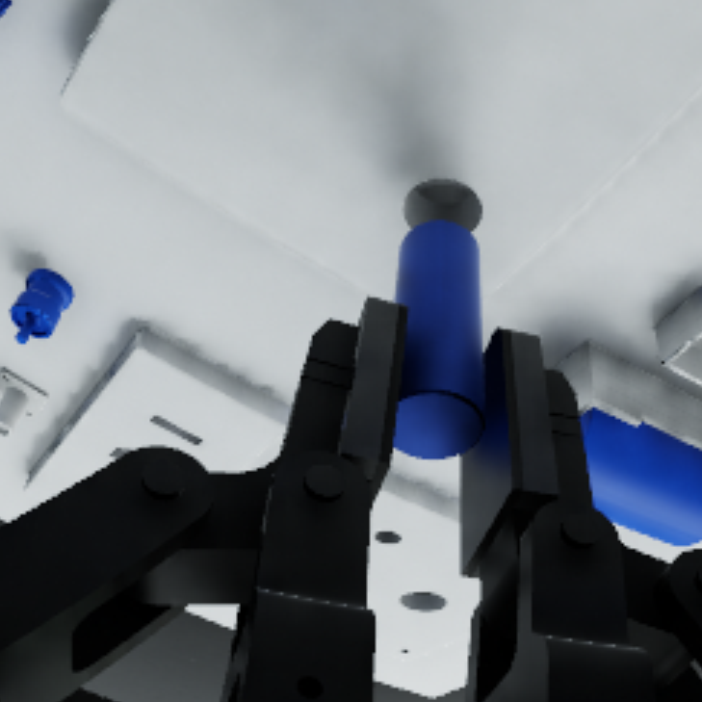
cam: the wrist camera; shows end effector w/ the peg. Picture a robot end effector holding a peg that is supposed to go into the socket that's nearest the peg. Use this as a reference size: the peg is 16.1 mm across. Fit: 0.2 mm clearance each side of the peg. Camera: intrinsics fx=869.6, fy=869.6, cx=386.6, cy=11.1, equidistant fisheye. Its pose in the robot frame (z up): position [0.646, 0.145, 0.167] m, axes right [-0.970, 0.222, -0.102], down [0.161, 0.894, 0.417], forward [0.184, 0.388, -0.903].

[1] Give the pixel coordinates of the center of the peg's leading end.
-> x=439, y=252

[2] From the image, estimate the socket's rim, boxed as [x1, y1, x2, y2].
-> [403, 179, 481, 241]

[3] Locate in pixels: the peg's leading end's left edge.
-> x=399, y=250

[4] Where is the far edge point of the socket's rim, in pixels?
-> x=439, y=241

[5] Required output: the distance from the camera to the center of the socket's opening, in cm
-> 18.6 cm

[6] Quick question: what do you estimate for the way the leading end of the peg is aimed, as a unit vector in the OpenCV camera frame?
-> [0.07, -0.32, 0.95]

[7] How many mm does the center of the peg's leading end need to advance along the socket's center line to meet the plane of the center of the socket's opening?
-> 13.5 mm

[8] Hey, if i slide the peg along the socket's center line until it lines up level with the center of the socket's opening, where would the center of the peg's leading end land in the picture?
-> x=442, y=211

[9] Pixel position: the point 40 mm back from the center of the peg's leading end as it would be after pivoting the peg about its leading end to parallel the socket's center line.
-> x=425, y=406

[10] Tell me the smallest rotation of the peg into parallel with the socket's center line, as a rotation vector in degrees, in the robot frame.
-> [-6, 3, 0]

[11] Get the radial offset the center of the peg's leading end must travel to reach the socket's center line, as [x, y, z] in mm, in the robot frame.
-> [0.1, -0.3, 0.0]

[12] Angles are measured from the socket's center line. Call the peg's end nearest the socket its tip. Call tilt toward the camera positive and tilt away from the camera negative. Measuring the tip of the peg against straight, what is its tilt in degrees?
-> -6°

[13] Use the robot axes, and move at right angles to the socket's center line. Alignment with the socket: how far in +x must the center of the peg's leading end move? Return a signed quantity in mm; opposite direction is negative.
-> 0.1

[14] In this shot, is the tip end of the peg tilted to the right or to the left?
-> It's tilted to the left.

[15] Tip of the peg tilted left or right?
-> Left
